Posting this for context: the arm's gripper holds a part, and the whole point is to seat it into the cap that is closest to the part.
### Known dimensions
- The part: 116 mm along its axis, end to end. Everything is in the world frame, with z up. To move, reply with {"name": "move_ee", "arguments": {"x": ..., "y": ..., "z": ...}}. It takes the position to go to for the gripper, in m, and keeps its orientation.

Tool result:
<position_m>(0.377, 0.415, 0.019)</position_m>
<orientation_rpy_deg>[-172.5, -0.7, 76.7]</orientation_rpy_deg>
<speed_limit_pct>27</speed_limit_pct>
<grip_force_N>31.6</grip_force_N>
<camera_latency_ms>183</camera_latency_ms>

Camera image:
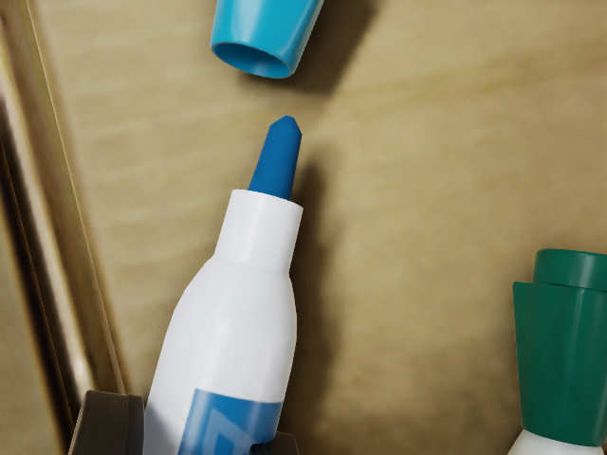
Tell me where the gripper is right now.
(0.377, 0.415, 0.019)
